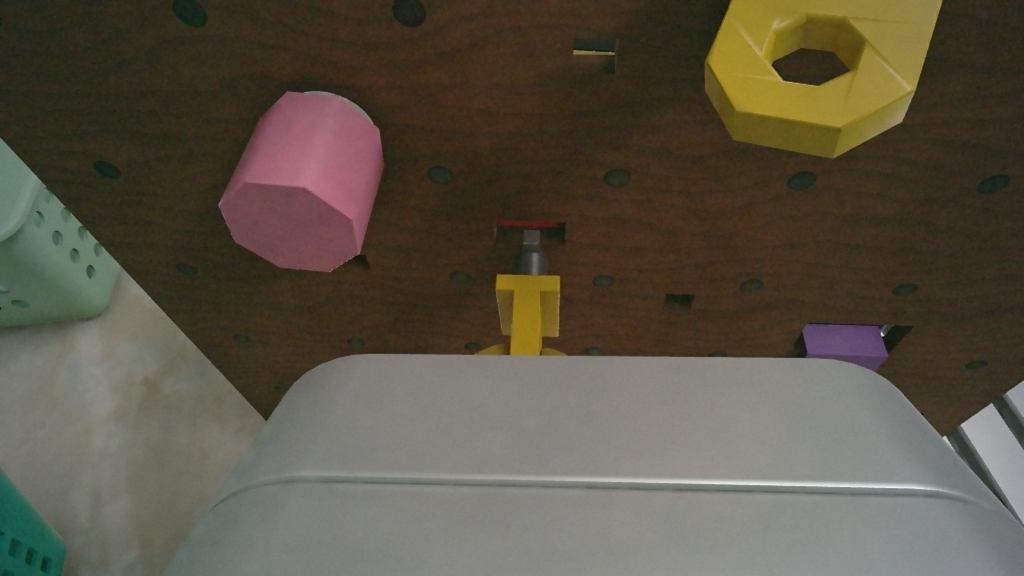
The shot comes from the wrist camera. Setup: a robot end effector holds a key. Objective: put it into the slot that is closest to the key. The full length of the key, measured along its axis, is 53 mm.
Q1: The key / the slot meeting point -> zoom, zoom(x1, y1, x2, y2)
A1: zoom(440, 190, 630, 380)
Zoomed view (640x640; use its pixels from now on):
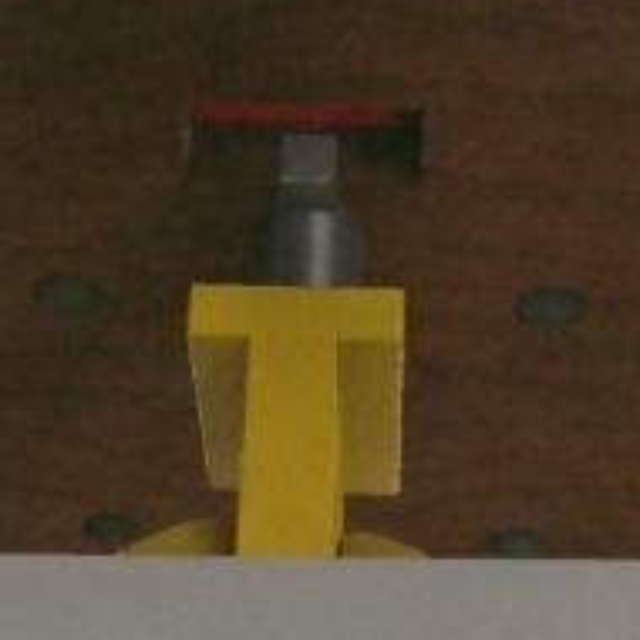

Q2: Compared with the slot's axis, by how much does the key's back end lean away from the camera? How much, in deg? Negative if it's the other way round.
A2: 5

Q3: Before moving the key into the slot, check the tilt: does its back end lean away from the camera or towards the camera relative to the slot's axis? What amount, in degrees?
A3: 5° away

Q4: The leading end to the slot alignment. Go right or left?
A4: Left

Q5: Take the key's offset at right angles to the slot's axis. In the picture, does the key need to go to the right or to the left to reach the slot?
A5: It needs to go to the left.
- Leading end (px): (310, 193)
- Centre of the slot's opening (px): (302, 145)
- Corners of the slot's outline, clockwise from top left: (177, 103), (425, 109), (422, 184), (185, 179)
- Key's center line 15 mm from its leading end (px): (301, 373)
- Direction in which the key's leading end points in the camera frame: [0.06, -0.87, 0.48]
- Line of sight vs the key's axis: 57°
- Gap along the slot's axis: 4 mm
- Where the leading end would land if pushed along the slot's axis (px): (312, 148)
